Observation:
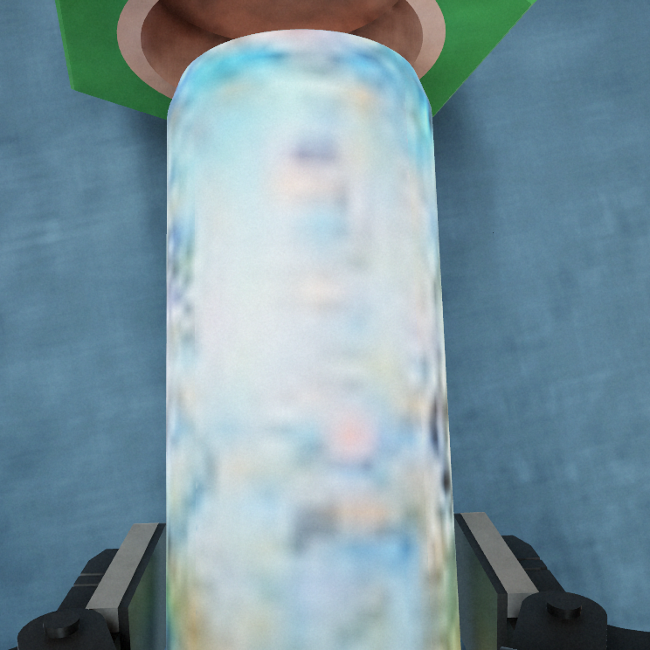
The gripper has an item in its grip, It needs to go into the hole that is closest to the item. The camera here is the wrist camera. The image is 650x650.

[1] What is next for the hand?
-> Shift the item 3.1 mm to the left and 9.2 mm toward the viewer. Then guide it straight in.
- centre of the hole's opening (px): (283, 51)
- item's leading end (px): (299, 93)
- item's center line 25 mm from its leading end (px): (302, 206)
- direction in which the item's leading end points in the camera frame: [-0.03, -0.99, 0.15]
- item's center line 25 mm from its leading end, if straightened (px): (303, 206)
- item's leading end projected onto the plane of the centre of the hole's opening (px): (298, 73)
